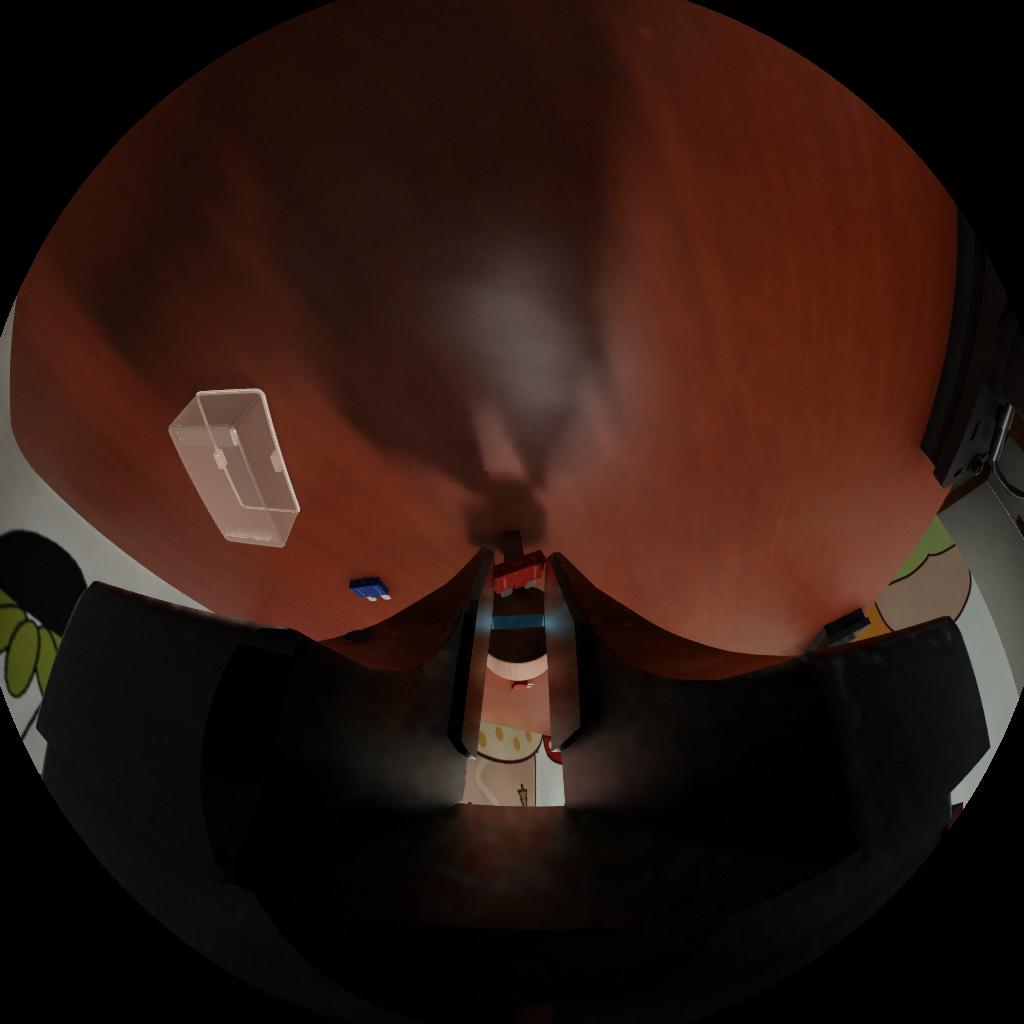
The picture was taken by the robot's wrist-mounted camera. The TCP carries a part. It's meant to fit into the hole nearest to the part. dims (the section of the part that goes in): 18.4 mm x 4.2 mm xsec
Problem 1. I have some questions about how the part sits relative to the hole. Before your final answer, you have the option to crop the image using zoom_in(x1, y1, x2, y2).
zoom_in(460, 530, 570, 640)
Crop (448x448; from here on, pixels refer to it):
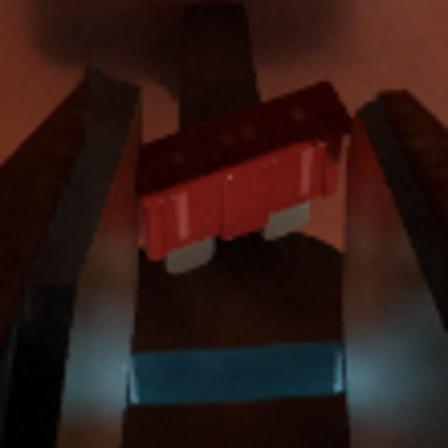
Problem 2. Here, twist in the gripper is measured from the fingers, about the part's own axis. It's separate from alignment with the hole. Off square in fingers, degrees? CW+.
-24°
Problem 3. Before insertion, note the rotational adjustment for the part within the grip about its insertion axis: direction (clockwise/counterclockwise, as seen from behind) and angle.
Clockwise, 24°
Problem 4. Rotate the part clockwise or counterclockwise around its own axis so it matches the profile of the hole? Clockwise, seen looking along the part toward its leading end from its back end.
clockwise
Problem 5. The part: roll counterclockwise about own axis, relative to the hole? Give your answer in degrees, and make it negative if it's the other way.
20
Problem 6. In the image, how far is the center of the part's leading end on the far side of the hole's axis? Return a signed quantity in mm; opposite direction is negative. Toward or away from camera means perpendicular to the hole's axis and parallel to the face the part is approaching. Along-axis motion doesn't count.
12.8
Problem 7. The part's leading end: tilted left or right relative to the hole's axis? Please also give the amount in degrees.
1° left
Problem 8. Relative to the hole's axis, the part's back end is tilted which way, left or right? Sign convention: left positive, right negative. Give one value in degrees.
-1
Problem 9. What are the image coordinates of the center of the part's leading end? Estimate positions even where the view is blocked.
(236, 249)
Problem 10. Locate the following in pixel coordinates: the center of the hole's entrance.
(235, 374)
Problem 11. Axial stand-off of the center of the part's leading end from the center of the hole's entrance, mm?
0.3 mm
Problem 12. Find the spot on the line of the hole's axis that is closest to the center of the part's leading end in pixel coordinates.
(235, 372)
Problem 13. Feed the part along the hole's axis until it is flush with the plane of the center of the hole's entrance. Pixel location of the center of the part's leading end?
(236, 251)
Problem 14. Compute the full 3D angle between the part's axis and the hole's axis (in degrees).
1
